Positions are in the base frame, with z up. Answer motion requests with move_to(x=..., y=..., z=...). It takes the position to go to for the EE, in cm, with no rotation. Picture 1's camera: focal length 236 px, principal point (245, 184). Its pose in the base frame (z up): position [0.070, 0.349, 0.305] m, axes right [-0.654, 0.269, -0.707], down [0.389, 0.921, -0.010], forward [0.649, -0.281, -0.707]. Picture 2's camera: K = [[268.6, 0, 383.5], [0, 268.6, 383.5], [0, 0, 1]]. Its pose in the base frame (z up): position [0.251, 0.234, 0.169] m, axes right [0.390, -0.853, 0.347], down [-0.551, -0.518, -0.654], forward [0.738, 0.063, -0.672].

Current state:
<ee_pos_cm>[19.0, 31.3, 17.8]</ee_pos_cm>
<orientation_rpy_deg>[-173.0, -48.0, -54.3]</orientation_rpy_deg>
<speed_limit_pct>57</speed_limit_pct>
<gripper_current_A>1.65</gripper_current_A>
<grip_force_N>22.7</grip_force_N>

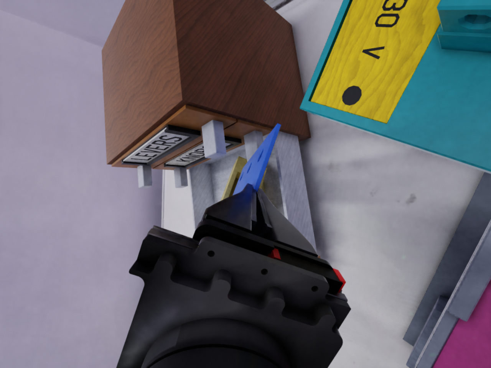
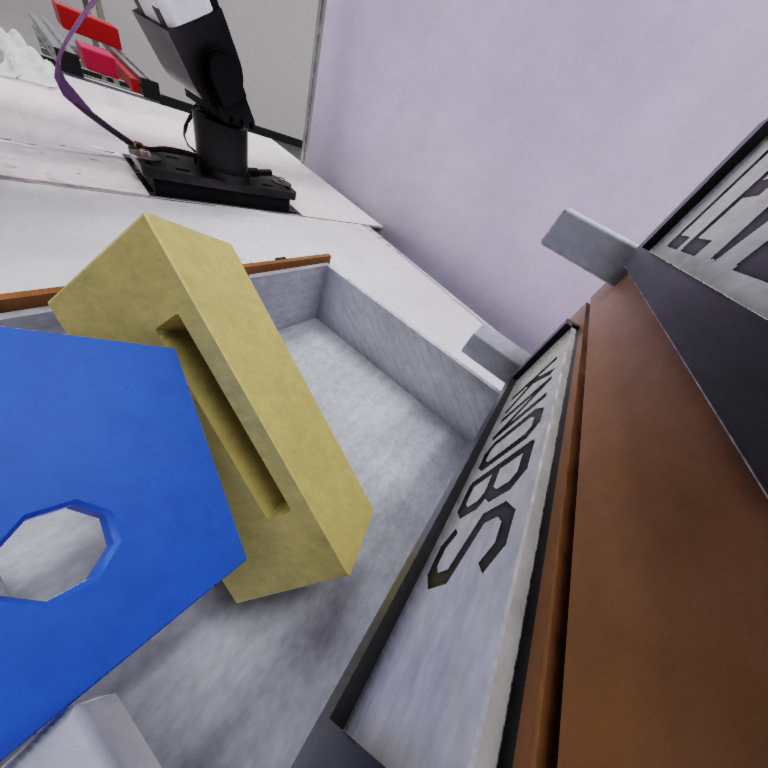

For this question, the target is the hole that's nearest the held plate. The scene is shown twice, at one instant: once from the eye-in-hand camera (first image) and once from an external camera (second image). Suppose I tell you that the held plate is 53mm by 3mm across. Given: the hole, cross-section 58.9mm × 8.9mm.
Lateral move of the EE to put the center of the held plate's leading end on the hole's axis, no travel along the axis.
move_to(x=19.1, y=31.6, z=18.0)
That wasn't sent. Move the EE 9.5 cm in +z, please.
move_to(x=19.0, y=31.3, z=27.3)
